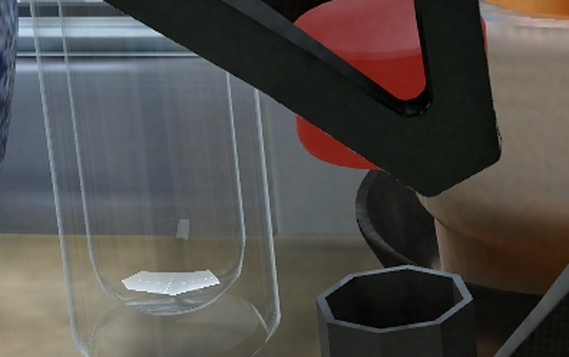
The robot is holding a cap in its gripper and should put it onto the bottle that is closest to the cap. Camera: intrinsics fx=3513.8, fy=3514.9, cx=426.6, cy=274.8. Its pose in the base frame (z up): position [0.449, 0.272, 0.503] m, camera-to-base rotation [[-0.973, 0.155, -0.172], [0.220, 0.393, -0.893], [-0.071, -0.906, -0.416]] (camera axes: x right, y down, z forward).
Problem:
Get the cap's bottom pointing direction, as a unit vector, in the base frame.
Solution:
[-0.01, -0.01, -1.00]

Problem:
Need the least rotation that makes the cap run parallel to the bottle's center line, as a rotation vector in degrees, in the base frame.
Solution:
[0, 0, 0]

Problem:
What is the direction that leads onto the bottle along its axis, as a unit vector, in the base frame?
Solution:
[0.00, 0.00, -1.00]
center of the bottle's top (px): (393, 298)
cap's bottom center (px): (395, 134)
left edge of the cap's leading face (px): (299, 143)
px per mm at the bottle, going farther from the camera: 2.5
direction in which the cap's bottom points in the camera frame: [0.08, 0.90, 0.42]
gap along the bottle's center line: 29.3 mm
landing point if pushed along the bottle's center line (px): (408, 297)
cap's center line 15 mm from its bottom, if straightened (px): (388, 49)
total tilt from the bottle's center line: 1°
